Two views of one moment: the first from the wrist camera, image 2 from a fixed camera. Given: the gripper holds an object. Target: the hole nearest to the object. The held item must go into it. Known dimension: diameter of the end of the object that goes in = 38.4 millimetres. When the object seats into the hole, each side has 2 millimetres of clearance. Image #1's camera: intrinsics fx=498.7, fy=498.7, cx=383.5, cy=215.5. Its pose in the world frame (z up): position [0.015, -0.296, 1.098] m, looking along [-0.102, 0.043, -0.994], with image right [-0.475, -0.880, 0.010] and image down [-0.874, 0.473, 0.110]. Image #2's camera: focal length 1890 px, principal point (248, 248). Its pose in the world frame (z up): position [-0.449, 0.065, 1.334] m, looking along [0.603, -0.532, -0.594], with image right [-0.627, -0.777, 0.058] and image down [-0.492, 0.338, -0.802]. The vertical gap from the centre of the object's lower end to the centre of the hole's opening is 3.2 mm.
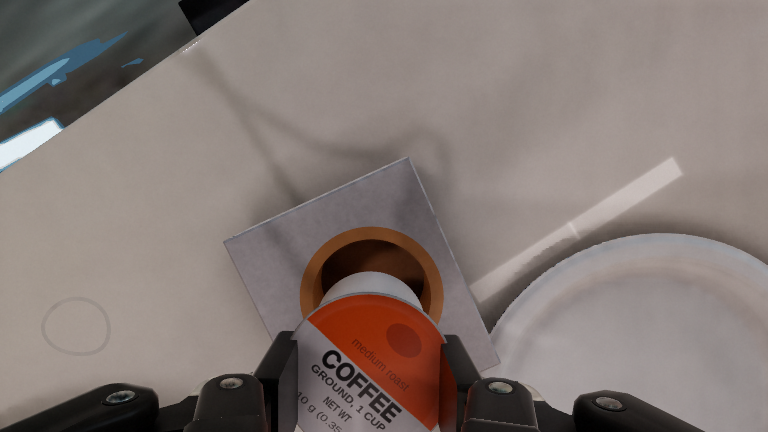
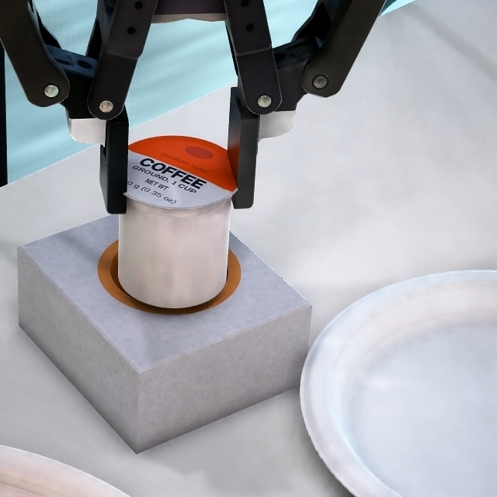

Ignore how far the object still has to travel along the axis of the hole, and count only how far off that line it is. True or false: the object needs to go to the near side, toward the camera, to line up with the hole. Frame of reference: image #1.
True

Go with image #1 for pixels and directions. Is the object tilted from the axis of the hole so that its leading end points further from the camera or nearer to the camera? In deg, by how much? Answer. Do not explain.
1° further
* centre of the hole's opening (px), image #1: (371, 297)
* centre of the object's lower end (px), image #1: (370, 324)
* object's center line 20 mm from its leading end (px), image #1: (369, 344)
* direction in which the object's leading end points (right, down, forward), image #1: [-0.01, -0.09, 1.00]
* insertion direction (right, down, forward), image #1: [-0.01, -0.11, 0.99]
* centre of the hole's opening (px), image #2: (169, 270)
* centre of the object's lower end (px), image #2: (172, 277)
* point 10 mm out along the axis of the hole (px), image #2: (170, 247)
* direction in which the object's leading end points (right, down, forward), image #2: [-0.06, 0.81, 0.58]
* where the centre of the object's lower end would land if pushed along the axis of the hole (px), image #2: (171, 284)
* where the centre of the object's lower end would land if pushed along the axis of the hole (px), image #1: (370, 321)

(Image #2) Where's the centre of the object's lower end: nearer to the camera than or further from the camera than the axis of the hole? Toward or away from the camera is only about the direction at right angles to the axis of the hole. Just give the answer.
nearer

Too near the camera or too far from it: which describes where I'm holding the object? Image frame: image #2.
Too near the camera.
